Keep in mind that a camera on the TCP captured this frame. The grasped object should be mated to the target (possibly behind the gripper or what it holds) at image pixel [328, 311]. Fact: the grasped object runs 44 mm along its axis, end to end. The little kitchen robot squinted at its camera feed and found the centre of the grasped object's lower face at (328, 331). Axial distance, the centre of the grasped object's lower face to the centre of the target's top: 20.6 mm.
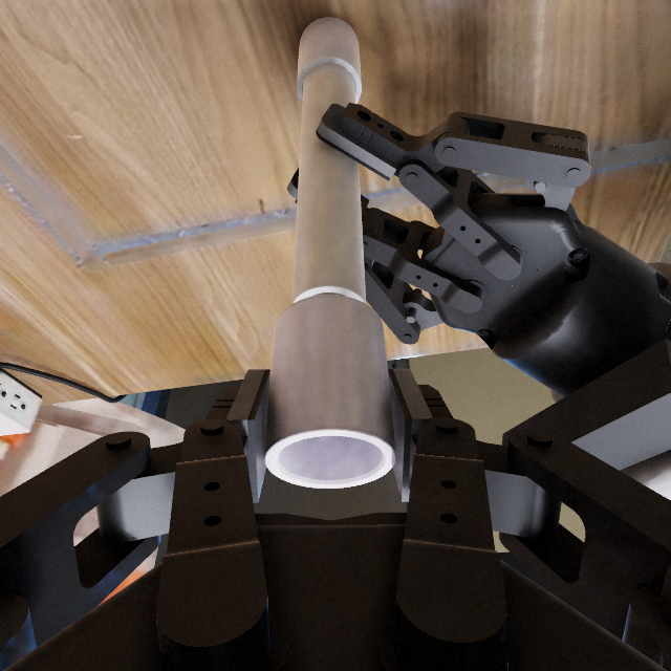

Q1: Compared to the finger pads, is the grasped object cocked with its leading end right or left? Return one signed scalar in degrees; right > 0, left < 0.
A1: -1

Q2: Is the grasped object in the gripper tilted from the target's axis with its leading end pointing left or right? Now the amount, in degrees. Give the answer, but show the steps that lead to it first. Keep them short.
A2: Leading end at (328, 331)
30 mm back along its center line: (329, 415)
If it were straight, that would be at (328, 419)
The difference has a component of 1.6 px right
At about 3.63 px/mm, that's 1.6 / 3.63 = 0.4 mm
Its tail end leans asin(0.4 / 30) = 1° that way, so its leading end points left
So: 1° left

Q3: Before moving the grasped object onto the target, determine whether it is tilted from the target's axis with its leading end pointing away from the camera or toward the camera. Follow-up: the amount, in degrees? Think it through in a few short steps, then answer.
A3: If it were straight, the grasped object would be seen about 54° from end-on
It's seen about 51° from end-on
Its tail end leans 54 - 51 = 3° toward the camera, so its leading end points away from the camera
So: 3° away

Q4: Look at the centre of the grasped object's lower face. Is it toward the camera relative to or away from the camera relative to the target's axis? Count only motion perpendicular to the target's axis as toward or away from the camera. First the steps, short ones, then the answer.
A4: Leading end at (328, 331), target at (328, 311)
Gap along the axis ≈ 20.6 mm
Pushed straight on, it lands at (328, 281)
Its miss has a component of 30.5 px toward the camera
Scale that way ≈ 1.86 px/mm
Offset = 30.5 / 1.86 = 16.4 mm
So: Toward
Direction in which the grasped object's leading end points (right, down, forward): [-0.02, -0.78, 0.63]
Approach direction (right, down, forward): [0.00, -0.81, 0.58]
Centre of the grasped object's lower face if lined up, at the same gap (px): (328, 360)
